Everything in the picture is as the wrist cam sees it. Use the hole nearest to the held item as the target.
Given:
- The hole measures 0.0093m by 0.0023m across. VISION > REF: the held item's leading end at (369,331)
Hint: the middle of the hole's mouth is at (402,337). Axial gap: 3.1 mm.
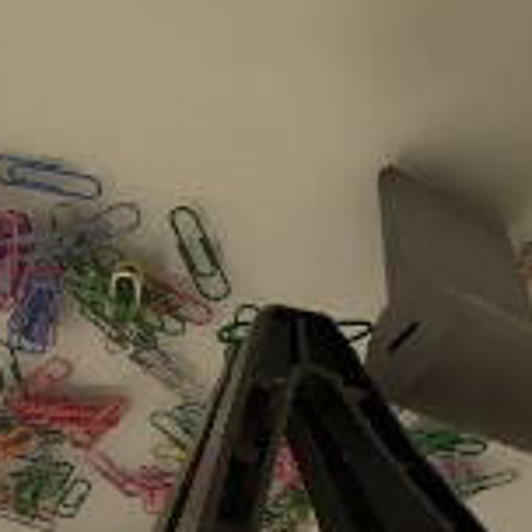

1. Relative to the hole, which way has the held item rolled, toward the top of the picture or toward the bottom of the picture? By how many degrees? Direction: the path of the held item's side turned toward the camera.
Hard to tell from this view: probably between 4° up and 33° down. I'd look again from closer, or from another side.

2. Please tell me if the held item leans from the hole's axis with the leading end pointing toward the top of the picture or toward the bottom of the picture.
Up

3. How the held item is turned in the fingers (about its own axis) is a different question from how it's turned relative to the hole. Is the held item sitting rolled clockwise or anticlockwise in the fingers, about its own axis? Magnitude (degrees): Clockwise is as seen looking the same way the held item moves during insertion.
Unclear from this view: probably between 32° clockwise and 4° anticlockwise. A closer look or another angle would help.

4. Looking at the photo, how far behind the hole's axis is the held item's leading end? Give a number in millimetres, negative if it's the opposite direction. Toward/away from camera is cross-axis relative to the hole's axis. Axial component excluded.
6.7

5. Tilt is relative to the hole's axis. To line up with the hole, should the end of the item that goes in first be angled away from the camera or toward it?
toward

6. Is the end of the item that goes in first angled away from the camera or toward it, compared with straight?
away

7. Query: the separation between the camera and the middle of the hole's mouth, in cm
14.8 cm

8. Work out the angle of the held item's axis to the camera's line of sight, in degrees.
54°

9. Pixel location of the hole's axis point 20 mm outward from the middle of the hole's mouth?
(309,296)

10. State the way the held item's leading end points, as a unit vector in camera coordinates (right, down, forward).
[0.86, 0.11, 0.50]

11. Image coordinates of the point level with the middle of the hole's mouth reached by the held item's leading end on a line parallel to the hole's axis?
(383,337)
